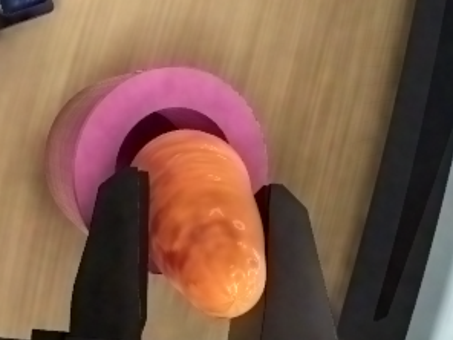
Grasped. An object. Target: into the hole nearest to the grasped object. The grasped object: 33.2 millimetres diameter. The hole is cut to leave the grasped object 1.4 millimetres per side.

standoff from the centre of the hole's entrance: 5.9 mm
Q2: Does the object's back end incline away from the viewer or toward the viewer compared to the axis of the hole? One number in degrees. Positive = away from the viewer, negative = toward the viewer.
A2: -9
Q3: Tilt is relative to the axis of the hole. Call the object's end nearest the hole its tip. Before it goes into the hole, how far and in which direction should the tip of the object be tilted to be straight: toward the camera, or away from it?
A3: 9° toward the camera
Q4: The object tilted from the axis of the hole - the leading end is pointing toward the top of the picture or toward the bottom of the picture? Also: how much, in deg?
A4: 17° up
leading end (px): (183,184)
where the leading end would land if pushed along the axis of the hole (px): (175,182)
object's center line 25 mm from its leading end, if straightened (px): (224,196)
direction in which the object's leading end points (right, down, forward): [-0.24, -0.37, 0.90]
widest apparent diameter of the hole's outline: 129 px
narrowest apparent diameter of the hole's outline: 118 px
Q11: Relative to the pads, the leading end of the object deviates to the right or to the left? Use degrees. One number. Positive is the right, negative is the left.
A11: -1
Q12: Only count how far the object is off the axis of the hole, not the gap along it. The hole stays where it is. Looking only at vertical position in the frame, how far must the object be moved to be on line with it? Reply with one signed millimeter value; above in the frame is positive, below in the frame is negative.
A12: +3.0 mm
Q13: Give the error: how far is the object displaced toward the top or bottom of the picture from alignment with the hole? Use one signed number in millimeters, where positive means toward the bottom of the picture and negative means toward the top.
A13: +3.0 mm
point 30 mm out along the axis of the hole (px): (225,183)
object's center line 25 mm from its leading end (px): (200,222)
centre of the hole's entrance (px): (177,171)
